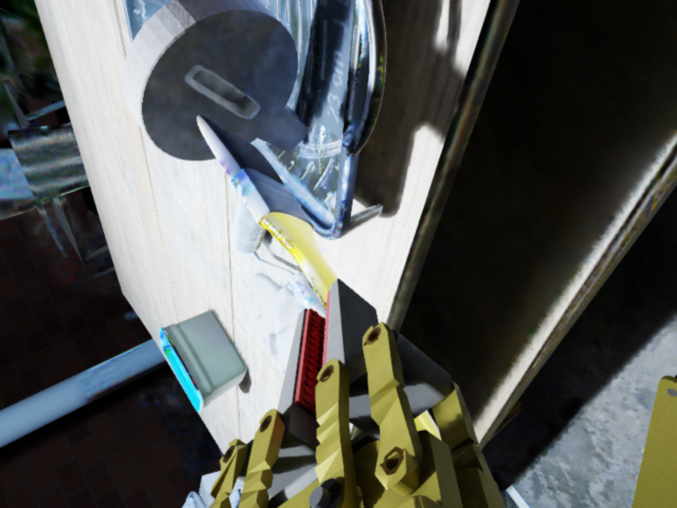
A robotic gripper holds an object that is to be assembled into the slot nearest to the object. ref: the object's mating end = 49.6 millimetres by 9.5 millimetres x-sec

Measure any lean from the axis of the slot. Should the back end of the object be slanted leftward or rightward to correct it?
It should be slanted rightward.

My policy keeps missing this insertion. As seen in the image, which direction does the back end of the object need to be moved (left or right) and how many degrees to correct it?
Right, 3.7 degrees

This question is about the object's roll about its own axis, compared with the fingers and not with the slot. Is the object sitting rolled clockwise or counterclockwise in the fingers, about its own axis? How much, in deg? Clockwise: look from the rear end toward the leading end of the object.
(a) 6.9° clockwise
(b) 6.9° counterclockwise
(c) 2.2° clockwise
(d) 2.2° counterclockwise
a

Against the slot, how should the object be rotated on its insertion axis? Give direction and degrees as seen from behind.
Anticlockwise 1.6°

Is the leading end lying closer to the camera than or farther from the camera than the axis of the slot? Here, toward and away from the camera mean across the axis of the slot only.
farther

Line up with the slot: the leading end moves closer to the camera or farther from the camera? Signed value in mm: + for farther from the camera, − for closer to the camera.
-6.7
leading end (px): (226, 133)
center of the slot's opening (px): (226, 94)
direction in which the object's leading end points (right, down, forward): [-0.53, -0.77, 0.35]
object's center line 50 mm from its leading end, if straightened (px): (276, 196)
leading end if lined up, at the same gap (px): (240, 112)
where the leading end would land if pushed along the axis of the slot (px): (213, 116)
